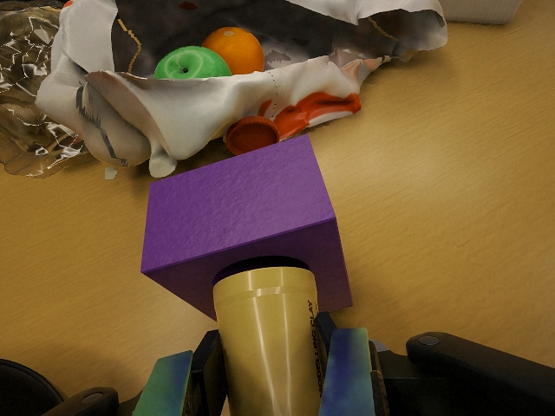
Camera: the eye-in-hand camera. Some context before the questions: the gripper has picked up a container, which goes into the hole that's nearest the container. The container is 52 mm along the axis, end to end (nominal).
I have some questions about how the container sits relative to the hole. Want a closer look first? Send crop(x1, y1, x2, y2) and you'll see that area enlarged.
crop(140, 96, 460, 416)
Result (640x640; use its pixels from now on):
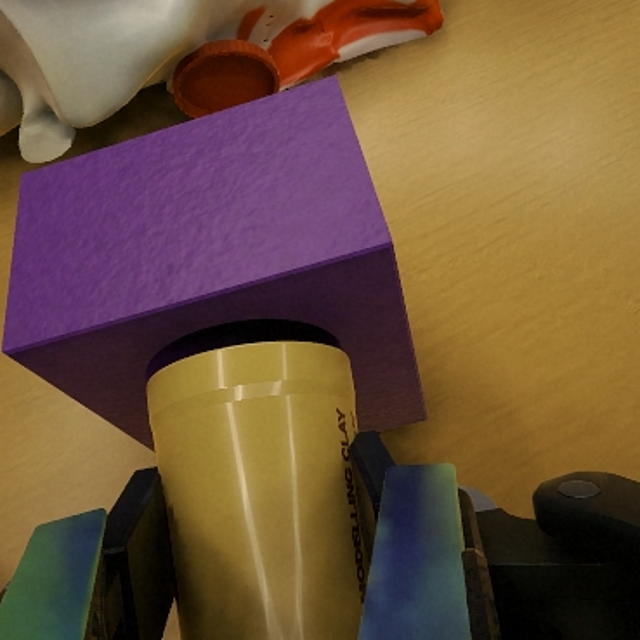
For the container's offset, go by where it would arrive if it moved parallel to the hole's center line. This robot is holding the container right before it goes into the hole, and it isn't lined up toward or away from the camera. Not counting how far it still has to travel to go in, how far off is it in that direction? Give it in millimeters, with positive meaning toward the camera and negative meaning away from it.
+11.3 mm
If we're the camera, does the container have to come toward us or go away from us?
away from us
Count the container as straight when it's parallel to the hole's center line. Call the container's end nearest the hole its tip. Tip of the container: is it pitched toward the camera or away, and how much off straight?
Toward, 8°
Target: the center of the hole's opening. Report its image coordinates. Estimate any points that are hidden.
[246, 369]
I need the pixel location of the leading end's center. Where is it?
[249, 376]
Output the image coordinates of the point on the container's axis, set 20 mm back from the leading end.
[262, 470]
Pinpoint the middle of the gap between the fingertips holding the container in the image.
[266, 495]
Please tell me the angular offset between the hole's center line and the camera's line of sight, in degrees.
66
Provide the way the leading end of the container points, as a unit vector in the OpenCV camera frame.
[-0.15, -0.86, 0.48]
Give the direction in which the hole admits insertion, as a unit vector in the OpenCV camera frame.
[-0.16, -0.78, 0.60]
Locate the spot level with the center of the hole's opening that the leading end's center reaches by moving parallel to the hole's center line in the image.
[245, 348]
